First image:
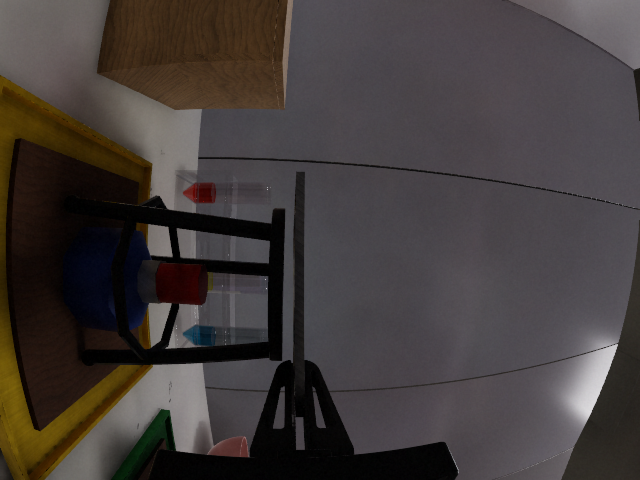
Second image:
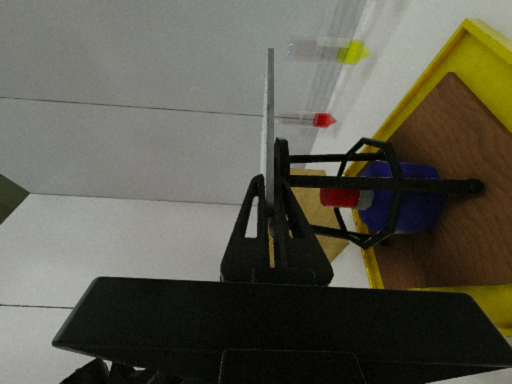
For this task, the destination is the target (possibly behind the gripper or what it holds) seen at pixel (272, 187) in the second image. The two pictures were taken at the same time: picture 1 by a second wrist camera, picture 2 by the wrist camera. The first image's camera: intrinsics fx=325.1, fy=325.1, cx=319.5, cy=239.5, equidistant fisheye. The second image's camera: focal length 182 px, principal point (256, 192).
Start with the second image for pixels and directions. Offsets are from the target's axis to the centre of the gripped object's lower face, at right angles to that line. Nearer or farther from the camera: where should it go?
nearer

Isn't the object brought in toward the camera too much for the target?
No

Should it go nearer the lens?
Yes

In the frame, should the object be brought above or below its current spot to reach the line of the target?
Below
